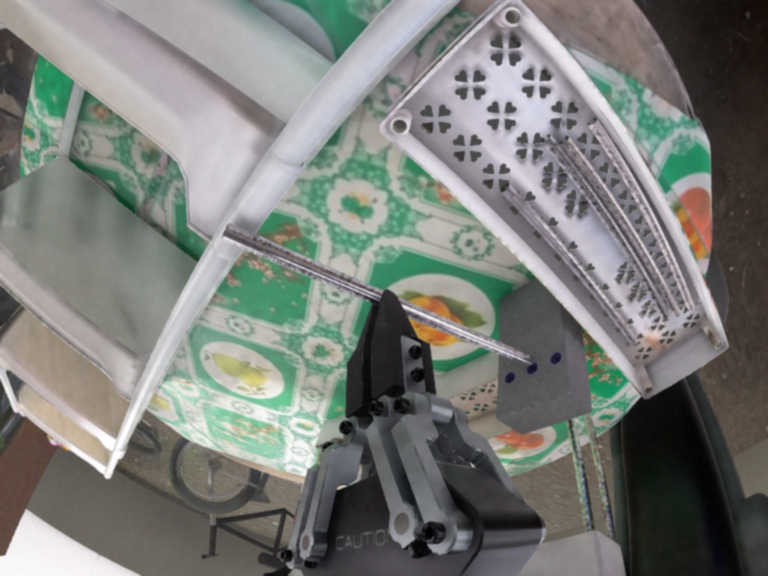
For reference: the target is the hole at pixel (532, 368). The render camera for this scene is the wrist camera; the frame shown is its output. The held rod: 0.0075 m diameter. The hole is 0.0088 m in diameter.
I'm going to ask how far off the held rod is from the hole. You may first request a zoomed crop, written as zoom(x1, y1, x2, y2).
zoom(480, 300, 580, 400)
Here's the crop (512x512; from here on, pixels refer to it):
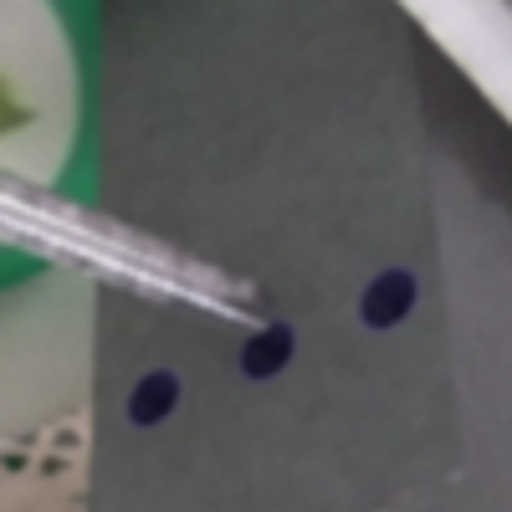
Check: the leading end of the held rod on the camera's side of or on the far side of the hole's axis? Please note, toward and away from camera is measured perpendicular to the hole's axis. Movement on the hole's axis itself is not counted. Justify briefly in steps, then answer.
Leading end at [252, 309], hole at [267, 350]
Gap along the axis ≈ 16.5 mm
Pushed straight in, it lands at [317, 364]
Its miss has a component of 47.8 px towards the camera
Scale that way ≈ 5.01 px/mm
Offset = 47.8 / 5.01 = 9.5 mm
=> Camera's side
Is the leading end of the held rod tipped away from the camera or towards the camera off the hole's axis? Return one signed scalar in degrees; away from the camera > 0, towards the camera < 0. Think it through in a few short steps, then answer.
If it were straight, the held rod would be seen about 47° from end-on
It's seen about 36° from end-on
Its rear end leans 47 - 36 = 11° towards the camera, so its leading end points away from the camera
=> +11
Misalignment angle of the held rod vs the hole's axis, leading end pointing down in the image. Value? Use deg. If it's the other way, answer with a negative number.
-10
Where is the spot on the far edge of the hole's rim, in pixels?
[250, 336]
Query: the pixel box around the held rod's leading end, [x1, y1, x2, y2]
[228, 281, 275, 337]
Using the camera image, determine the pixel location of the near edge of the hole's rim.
[284, 364]
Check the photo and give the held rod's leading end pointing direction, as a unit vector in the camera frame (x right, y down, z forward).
[0.79, 0.35, 0.49]
